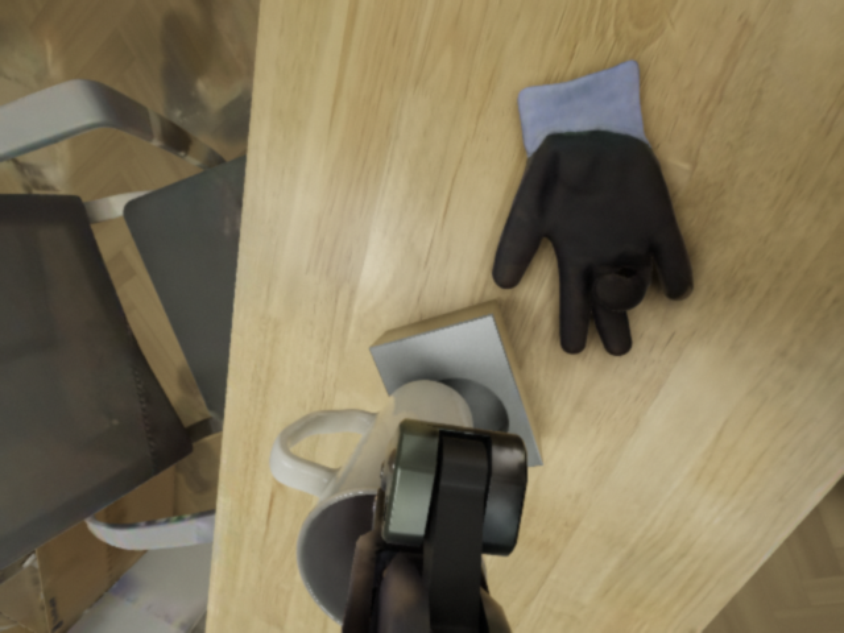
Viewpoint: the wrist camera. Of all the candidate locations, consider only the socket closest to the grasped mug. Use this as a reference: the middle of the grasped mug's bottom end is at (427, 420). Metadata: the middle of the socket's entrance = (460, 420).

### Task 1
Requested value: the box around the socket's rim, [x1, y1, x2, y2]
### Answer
[415, 377, 508, 460]
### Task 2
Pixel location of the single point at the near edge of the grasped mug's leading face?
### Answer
(439, 381)
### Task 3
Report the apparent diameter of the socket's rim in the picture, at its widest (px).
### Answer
95 px
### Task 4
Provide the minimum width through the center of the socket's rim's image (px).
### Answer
79 px
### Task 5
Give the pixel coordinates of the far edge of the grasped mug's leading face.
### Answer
(416, 457)
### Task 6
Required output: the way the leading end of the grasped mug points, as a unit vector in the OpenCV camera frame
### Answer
[0.15, -0.24, 0.96]
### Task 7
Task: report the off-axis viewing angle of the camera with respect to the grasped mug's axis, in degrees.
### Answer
31°
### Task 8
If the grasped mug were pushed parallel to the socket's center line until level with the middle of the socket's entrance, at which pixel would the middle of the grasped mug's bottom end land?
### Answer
(430, 413)
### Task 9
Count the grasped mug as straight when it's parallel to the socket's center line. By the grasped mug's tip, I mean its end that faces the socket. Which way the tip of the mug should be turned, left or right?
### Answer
It should be turned to the right.
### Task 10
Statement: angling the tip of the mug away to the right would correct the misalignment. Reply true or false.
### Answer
true
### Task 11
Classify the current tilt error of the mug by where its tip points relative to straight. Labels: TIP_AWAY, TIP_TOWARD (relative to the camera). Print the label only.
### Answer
TIP_AWAY
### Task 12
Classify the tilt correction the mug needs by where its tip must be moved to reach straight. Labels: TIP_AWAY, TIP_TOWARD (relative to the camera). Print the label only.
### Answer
TIP_TOWARD
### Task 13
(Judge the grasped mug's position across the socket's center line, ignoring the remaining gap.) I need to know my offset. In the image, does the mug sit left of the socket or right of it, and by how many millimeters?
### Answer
Left of it, 24 mm
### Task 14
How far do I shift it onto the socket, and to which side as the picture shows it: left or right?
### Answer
24 mm to the right
